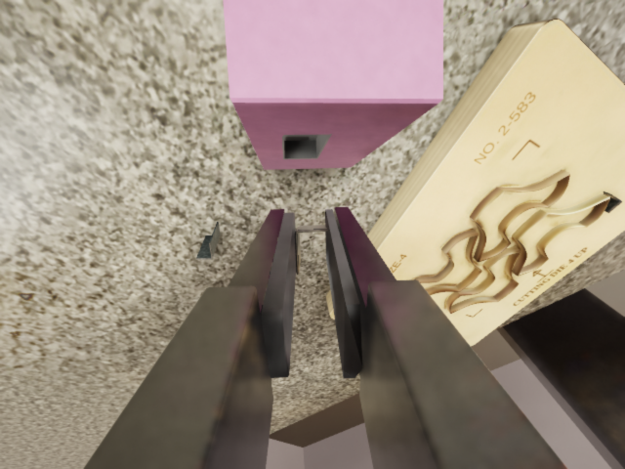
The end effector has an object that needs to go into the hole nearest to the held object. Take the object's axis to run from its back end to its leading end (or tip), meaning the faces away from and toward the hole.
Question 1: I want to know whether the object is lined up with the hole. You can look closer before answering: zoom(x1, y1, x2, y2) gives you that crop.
zoom(160, 40, 400, 280)
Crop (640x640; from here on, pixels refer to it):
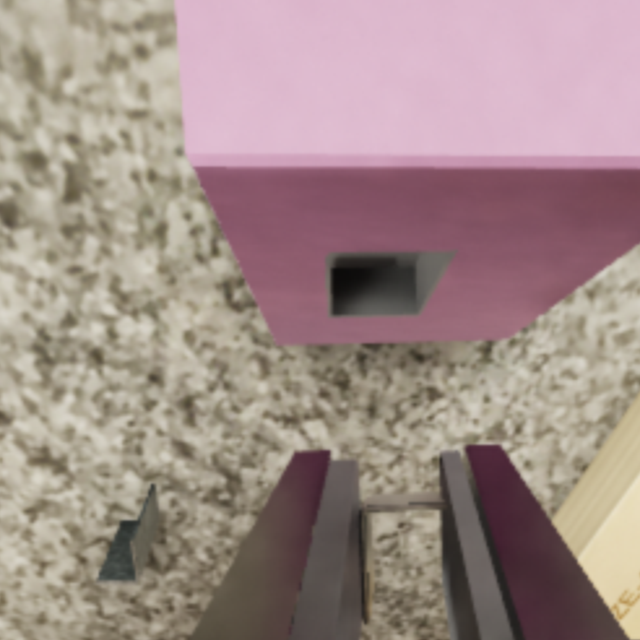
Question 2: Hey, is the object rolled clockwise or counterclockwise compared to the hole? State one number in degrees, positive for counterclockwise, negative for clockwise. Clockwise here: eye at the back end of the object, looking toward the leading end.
4
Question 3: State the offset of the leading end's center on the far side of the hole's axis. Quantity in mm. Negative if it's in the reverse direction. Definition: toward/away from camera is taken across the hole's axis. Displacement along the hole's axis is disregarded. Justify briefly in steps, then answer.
Leading end at (401,497), hole at (381,290)
Gap along the axis ≈ 26.8 mm
Pushed straight in, it lands at (391,262)
Its miss has a component of 26.8 px to the near side
Scale that way ≈ 2.31 px/mm
Offset = 26.8 / 2.31 = 11.6 mm
Answer: -11.6
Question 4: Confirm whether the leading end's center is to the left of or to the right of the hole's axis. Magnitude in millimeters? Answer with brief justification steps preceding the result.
Leading end at (401,497), hole at (381,290)
Gap along the axis ≈ 26.8 mm
Pushed straight in, it lands at (391,262)
Its miss has a component of 11.0 px right
Scale that way ≈ 8.17 px/mm
Offset = 11.0 / 8.17 = 1.3 mm
Answer: 1.3 mm right
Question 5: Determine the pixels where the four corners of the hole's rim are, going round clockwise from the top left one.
(330,256), (449,254), (417,314), (331,315)
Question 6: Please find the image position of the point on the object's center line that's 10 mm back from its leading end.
(404,582)
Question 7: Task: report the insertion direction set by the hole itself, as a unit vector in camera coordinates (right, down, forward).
[-0.04, -1.00, -0.08]
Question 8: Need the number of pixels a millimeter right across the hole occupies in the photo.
7.6
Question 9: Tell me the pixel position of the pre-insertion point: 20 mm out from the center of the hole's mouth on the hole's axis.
(388,443)
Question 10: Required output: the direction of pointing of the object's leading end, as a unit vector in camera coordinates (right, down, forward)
[-0.04, -1.00, -0.08]
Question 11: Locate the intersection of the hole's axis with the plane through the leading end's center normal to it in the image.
(390,493)
